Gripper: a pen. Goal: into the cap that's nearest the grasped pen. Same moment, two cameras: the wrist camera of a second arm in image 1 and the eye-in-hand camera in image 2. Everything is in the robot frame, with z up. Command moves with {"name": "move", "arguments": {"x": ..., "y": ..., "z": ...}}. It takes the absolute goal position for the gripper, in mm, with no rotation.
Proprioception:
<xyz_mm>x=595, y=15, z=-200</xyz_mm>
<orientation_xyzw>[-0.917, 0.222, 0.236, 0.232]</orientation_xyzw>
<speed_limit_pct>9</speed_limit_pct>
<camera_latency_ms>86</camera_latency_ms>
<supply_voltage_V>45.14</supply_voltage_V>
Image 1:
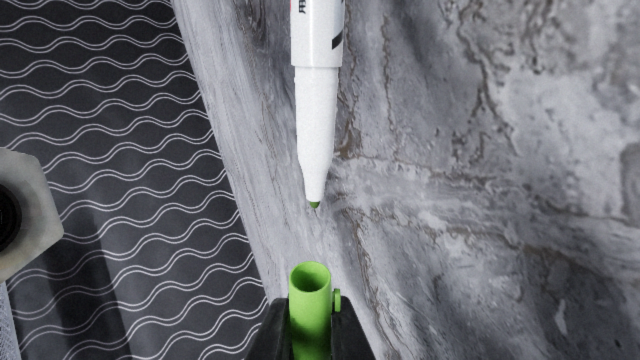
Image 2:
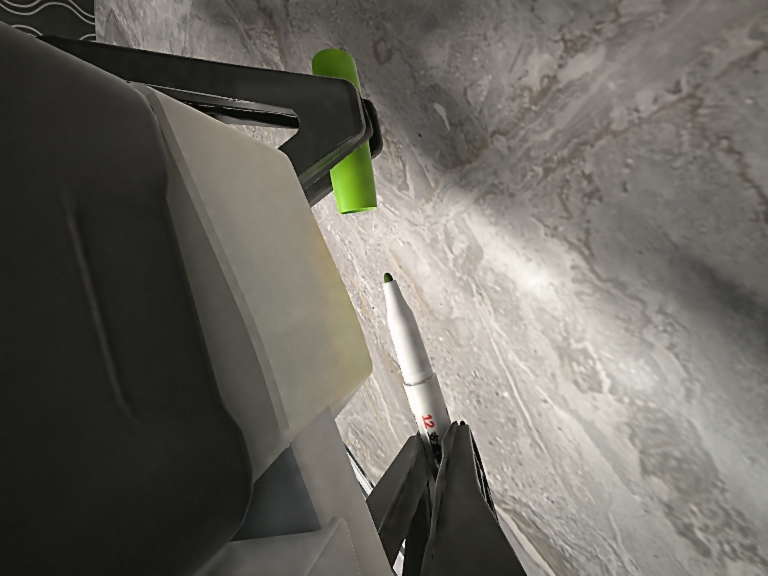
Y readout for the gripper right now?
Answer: 15
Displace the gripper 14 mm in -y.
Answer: {"name": "move", "arguments": {"x": 595, "y": 1, "z": -200}}
